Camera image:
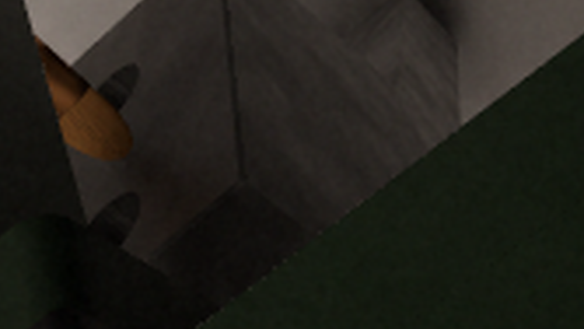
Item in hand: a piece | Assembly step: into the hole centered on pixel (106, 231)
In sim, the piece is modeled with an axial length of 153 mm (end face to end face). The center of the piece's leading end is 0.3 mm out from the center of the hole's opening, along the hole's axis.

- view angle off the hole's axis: 66.1 degrees
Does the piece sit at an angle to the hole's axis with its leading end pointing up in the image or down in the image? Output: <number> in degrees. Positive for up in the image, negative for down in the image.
-1.4
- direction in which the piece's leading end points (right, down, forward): [0.70, 0.60, 0.40]
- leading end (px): (126, 155)
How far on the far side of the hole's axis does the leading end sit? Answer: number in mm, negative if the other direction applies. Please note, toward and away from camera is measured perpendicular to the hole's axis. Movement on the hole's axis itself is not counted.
7
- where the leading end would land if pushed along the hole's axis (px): (129, 157)
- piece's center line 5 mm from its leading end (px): (91, 126)
